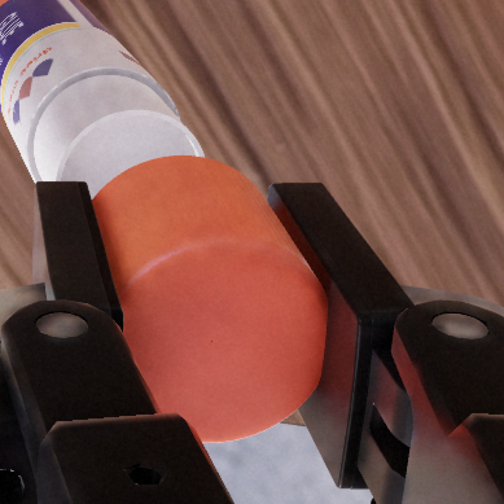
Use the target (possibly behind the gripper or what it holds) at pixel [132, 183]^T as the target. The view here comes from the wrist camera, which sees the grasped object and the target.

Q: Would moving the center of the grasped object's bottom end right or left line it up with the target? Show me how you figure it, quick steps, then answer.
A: Leading end at [174, 249], target at [132, 183]
Gap along the axis ≈ 27.9 mm
Pushed straight on, it lands at [125, 176]
Its miss has a component of 7.4 px left
Scale that way ≈ 6.44 px/mm
Offset = 7.4 / 6.44 = 1.1 mm
Final answer: Right

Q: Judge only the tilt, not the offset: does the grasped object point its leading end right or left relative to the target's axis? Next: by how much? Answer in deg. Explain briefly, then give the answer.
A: Leading end at [174, 249]
20 mm back along its center line: [208, 322]
If it were straight, that would be at [221, 318]
The difference has a component of 12.9 px left
At about 8.39 px/mm, that's 12.9 / 8.39 = 1.5 mm
Its rear end leans asin(1.5 / 20) = 4° that way, so its leading end points right
Final answer: 4° right

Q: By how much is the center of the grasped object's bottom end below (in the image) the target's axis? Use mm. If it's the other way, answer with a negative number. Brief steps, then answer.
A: Leading end at [174, 249], target at [132, 183]
Gap along the axis ≈ 27.9 mm
Pushed straight on, it lands at [125, 176]
Its miss has a component of 7.2 px up in the image
Scale that way ≈ 6.16 px/mm
Offset = 7.2 / 6.16 = 1.2 mm
Final answer: -1.2
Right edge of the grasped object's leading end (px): [276, 249]
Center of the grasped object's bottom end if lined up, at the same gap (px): [183, 257]
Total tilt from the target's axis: 5°
